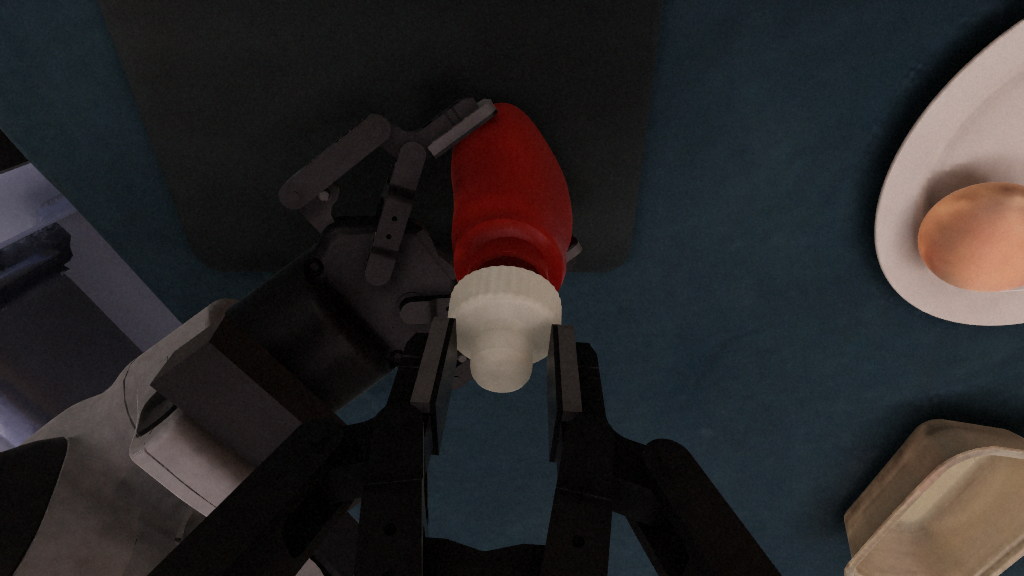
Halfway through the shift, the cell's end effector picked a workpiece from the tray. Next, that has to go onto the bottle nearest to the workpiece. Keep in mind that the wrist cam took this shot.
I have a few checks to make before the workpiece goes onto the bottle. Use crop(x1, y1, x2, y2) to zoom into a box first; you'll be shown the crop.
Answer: crop(380, 220, 620, 460)
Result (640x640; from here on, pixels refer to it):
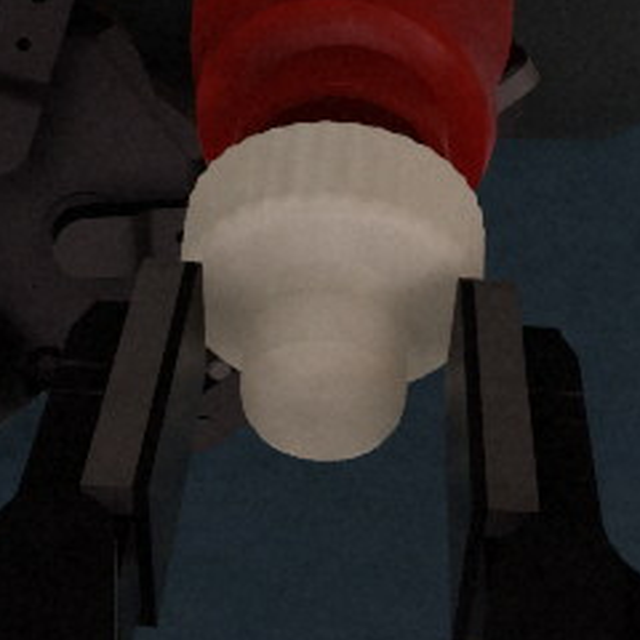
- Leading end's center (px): (335, 228)
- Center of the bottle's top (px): (338, 183)
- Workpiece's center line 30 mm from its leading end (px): (321, 419)
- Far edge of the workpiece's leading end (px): (328, 322)
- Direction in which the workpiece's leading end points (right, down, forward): [0.04, -0.71, 0.70]
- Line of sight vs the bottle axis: 32°
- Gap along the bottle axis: 8.0 mm
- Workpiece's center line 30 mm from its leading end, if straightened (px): (324, 377)
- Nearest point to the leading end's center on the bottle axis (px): (336, 215)
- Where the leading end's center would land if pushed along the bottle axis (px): (337, 196)

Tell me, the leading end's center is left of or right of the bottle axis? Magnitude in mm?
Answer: 0.0 mm

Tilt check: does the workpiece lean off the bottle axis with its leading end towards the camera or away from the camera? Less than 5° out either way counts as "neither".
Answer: Towards

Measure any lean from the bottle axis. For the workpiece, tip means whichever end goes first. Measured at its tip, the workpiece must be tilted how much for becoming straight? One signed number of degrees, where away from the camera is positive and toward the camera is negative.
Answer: +14°

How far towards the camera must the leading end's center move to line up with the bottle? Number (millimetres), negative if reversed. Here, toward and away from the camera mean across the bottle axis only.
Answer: 2.1
